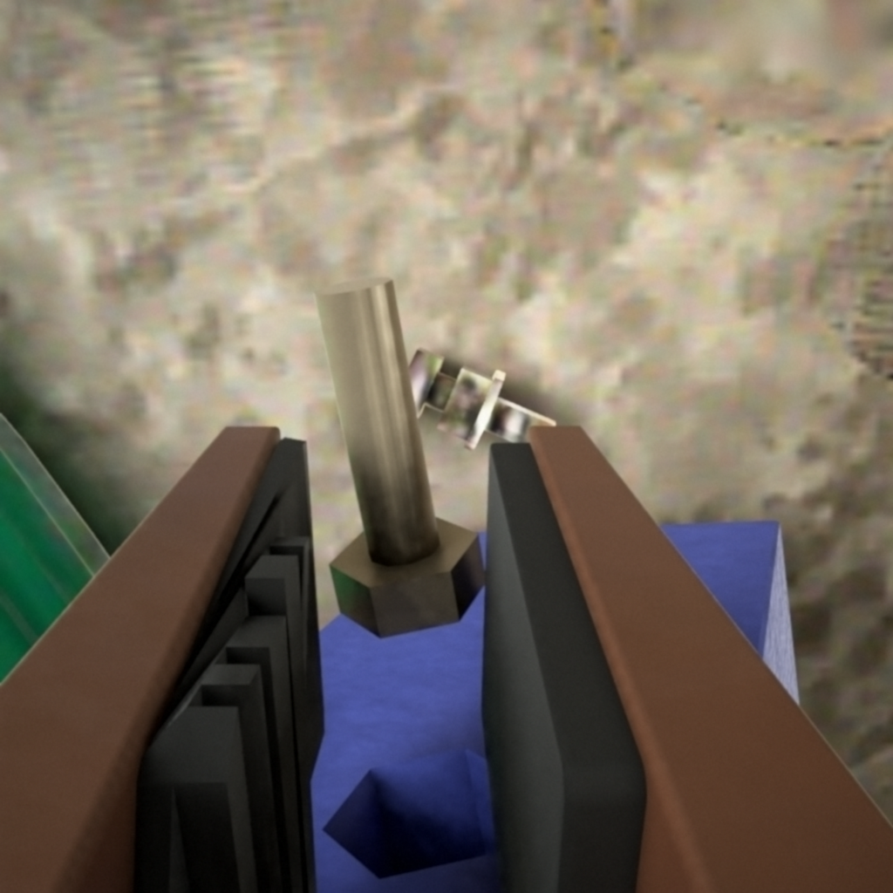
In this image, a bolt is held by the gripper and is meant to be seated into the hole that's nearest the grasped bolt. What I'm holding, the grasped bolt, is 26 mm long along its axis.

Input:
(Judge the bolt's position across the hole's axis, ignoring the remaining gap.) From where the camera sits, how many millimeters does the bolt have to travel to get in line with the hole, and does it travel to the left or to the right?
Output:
2 mm, to the left

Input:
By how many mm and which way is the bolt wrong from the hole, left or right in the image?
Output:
2 mm right

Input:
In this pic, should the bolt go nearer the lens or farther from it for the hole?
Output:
Farther

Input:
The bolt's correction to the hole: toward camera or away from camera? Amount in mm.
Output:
Away from camera, 1 mm.

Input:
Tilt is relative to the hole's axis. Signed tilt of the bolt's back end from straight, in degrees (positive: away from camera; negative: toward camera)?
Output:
-8°

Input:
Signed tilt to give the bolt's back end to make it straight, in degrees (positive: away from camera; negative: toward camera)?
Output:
+8°
